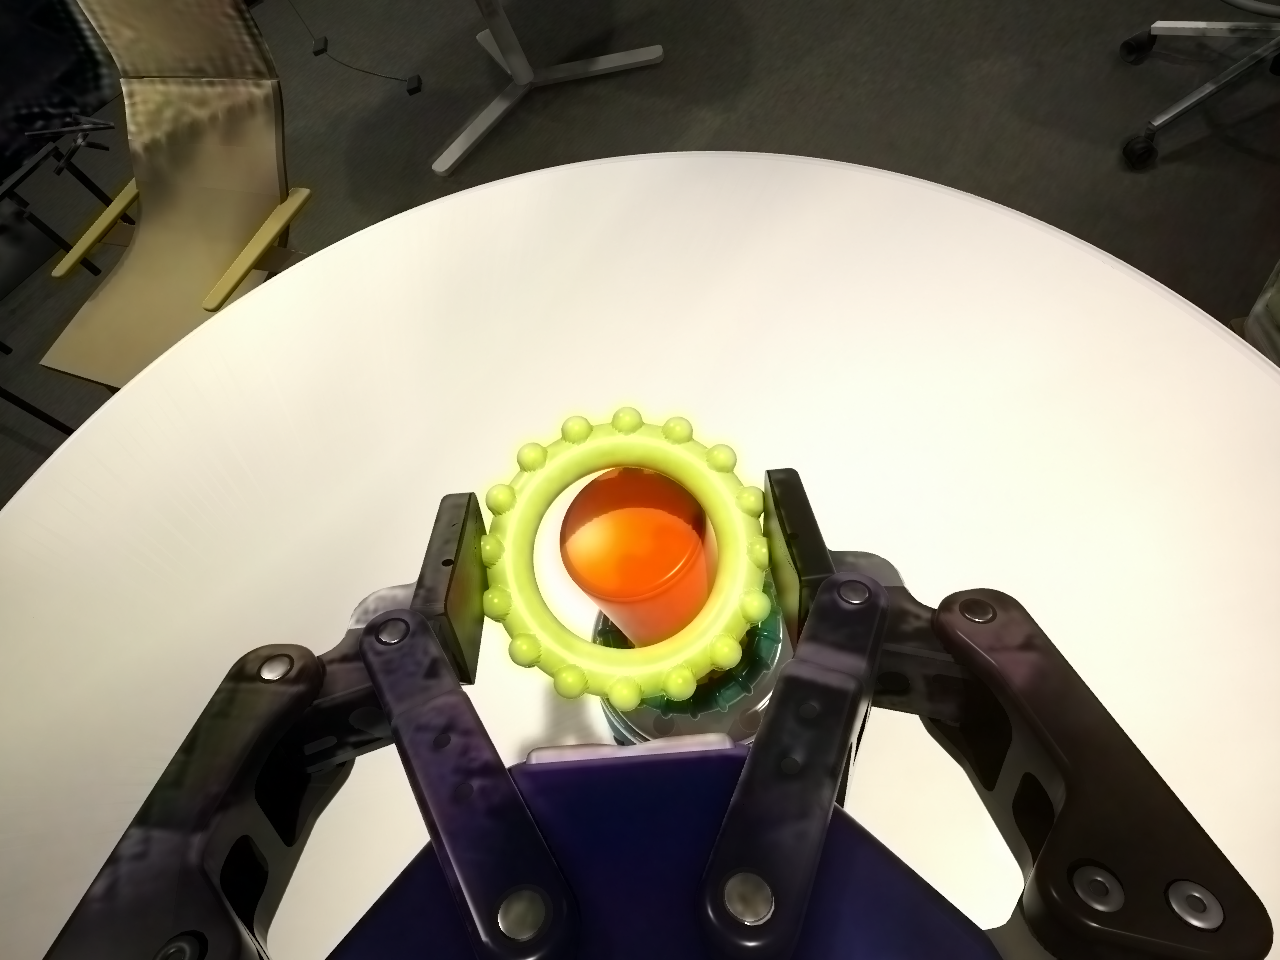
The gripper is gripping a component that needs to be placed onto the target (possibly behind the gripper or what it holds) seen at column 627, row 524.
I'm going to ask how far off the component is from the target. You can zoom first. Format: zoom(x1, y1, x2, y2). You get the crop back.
zoom(360, 250, 890, 780)
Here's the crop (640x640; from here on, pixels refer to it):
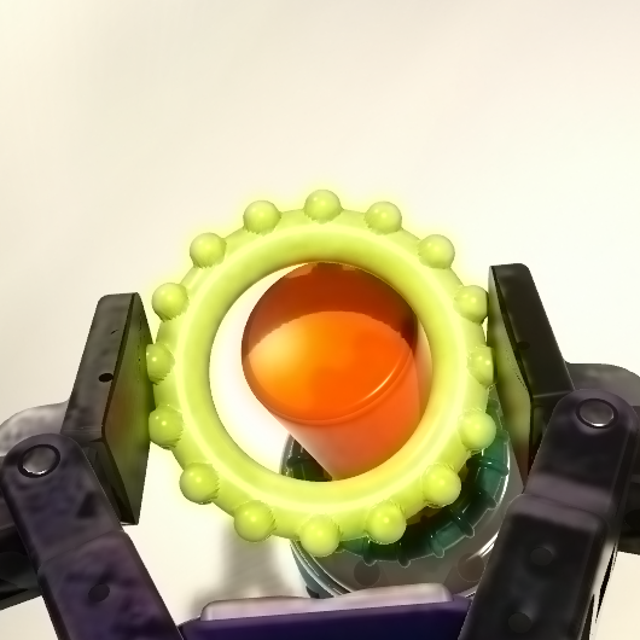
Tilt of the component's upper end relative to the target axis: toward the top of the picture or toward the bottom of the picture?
down
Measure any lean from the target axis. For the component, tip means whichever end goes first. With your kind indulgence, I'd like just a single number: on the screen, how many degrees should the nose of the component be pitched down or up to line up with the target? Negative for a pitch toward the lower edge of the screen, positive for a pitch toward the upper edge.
-16°
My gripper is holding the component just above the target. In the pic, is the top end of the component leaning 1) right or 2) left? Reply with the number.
1
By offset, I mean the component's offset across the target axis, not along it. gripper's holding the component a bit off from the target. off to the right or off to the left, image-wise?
to the right
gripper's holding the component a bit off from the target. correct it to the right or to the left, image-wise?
to the left
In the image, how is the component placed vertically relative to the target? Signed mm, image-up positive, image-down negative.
-16.4 mm
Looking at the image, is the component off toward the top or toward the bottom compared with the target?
It's off toward the bottom of the image.
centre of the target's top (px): [323, 331]
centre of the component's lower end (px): [322, 374]
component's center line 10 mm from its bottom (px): [320, 366]
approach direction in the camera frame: [0.28, 0.49, 0.83]
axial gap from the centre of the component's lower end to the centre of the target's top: 1.32 cm
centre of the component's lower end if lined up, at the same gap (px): [304, 303]
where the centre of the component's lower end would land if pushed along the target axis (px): [340, 400]
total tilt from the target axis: 22°
